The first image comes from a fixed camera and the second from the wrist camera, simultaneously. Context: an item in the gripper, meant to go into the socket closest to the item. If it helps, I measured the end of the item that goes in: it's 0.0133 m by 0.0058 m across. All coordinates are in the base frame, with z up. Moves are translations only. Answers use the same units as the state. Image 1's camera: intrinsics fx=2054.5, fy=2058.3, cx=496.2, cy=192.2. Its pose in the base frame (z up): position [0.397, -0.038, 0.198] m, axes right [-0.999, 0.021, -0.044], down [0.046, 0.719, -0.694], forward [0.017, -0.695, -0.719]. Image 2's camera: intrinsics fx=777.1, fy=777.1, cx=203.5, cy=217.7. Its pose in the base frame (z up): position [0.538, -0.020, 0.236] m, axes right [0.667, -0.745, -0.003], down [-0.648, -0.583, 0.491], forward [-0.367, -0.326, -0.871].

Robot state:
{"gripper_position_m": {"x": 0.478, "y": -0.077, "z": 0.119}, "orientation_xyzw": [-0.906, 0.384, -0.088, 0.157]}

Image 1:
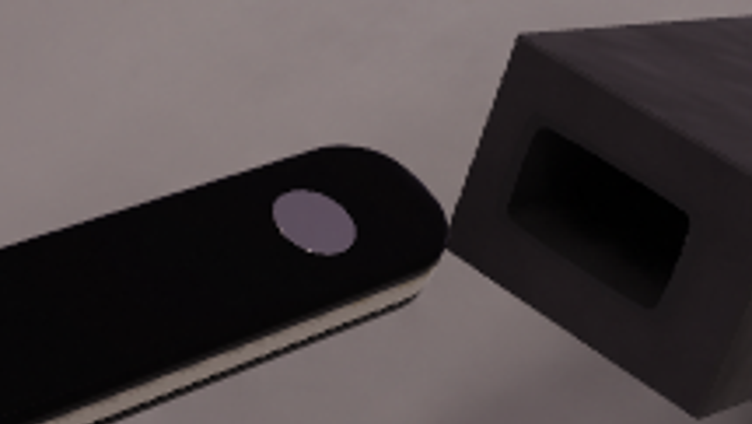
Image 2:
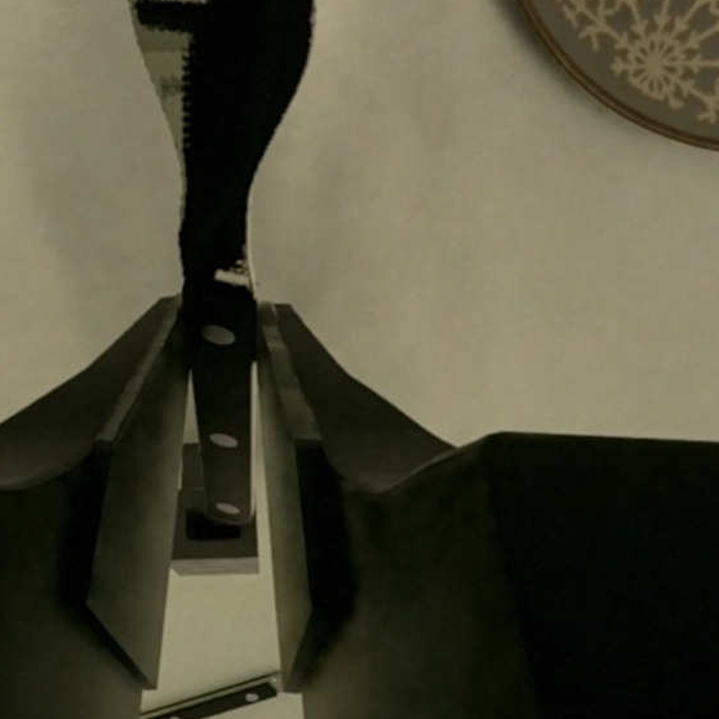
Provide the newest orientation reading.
[-0.906, 0.384, -0.088, 0.157]
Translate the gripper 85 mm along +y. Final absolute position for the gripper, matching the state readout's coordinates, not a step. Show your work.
Now at {"x": 0.478, "y": -0.077, "z": 0.119}
Move by {"x": 0.000, "y": 0.085, "z": 0.000}
x: 0.478 + 0.000 = 0.478
y: -0.077 + 0.085 = 0.008
z: 0.119 + 0.000 = 0.119
Answer: {"x": 0.478, "y": 0.008, "z": 0.119}
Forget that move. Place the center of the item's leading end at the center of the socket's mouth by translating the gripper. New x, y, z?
{"x": 0.464, "y": -0.083, "z": 0.111}
